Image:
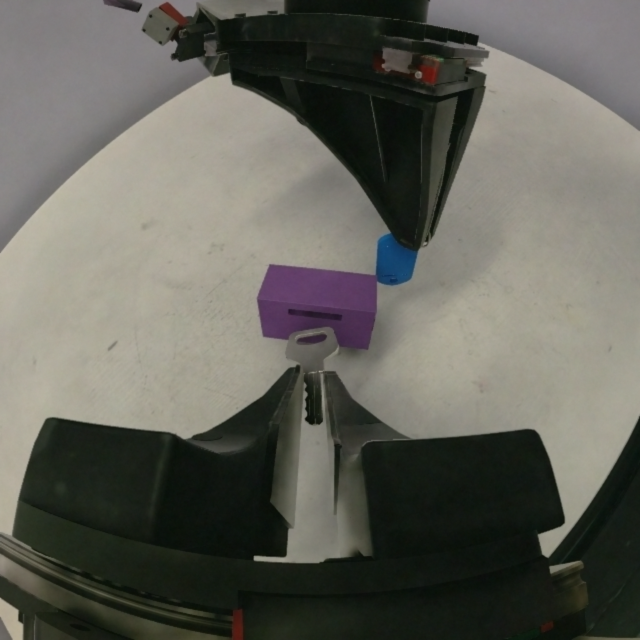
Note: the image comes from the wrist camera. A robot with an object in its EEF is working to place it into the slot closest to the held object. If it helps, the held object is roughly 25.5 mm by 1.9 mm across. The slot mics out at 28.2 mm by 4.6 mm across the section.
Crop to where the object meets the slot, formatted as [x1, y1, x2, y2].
[200, 270, 420, 490]
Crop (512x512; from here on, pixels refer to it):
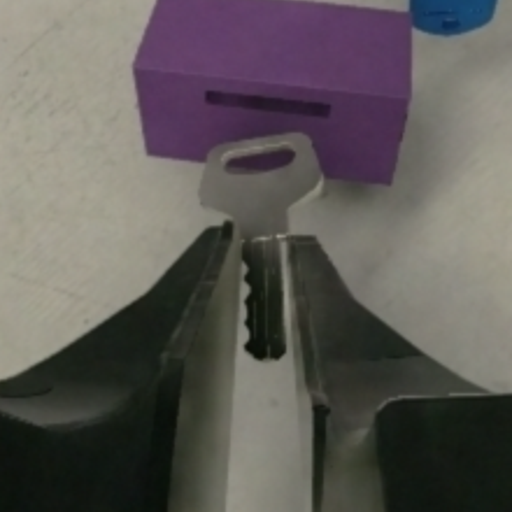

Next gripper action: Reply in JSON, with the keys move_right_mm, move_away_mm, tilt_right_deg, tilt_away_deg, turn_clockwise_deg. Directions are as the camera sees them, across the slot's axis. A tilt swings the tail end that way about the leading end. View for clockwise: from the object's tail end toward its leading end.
{"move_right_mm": 0.3, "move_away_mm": 2.0, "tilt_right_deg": -9, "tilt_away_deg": 2, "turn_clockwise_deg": 13}

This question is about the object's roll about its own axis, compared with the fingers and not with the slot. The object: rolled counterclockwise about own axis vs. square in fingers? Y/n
yes

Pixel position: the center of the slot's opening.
x=267, y=104

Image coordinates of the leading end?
x=259, y=140

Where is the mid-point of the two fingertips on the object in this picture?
x=260, y=225

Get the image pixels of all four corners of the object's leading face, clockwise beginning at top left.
x=210, y=145, x=306, y=130, x=307, y=135, x=212, y=150

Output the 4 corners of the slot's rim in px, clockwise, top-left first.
x=204, y=89, x=331, y=104, x=329, y=118, x=205, y=103

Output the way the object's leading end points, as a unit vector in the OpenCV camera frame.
[-0.03, -0.74, 0.68]

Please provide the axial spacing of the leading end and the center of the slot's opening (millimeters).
12.4 mm

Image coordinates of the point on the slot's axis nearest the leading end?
x=259, y=146

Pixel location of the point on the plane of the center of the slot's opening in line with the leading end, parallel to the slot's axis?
x=267, y=97
